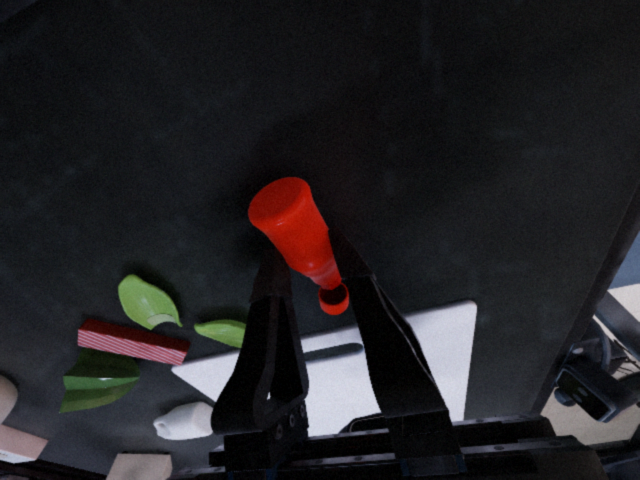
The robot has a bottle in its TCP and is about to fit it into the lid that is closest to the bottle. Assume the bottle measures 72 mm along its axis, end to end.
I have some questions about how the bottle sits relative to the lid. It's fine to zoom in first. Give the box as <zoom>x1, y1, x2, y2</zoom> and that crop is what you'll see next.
<zoom>280, 200, 390, 310</zoom>
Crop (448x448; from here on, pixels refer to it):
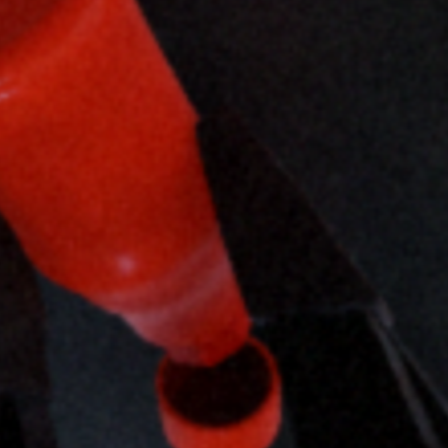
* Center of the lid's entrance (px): (216, 377)
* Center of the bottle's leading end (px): (206, 322)
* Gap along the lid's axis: 13.3 mm
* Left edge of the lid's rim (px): (164, 383)
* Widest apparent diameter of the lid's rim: 105 px
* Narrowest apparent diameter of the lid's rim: 89 px
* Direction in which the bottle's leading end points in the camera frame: [0.37, 0.61, 0.70]
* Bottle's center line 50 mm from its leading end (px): (68, 115)

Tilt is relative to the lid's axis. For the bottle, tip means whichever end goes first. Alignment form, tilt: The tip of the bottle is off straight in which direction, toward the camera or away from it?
The tip is off straight by 3° away from the camera.

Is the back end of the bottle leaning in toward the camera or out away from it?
toward

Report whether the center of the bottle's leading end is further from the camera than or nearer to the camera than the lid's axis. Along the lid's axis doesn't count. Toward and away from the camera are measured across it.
Further
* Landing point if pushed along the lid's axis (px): (212, 371)
